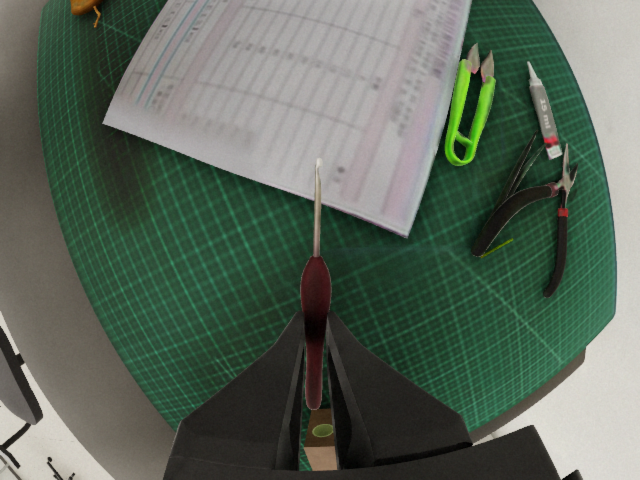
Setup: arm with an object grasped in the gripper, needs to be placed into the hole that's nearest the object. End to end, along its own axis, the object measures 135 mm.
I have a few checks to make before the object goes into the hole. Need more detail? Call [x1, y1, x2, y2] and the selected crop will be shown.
[240, 350, 370, 480]
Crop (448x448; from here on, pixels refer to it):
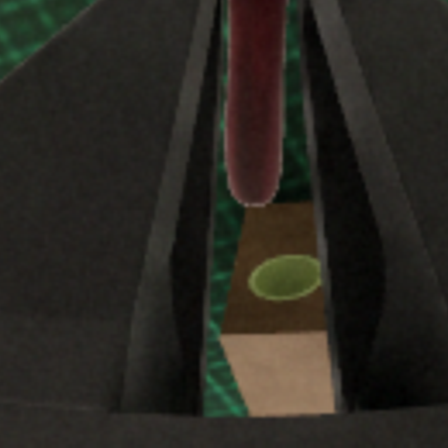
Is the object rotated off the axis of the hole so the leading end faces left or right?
Left
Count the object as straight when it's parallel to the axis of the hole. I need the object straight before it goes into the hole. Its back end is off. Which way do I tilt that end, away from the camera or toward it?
Away from the camera.
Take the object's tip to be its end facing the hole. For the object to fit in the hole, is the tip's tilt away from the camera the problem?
Yes
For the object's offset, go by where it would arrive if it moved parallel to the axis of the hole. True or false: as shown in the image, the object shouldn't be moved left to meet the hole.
True
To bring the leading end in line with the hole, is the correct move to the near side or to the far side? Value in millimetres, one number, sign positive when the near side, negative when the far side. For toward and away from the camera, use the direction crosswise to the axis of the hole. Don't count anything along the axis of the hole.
-3.8
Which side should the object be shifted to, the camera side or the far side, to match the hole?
The far side, 3.8 mm.
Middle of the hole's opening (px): (287, 277)
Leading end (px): (253, 197)
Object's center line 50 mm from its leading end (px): (257, 6)
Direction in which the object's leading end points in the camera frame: [-0.03, 0.91, 0.41]
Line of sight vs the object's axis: 31.2 degrees
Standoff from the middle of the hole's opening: 26.3 mm
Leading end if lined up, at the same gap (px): (259, 181)
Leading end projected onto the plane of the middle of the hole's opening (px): (282, 293)
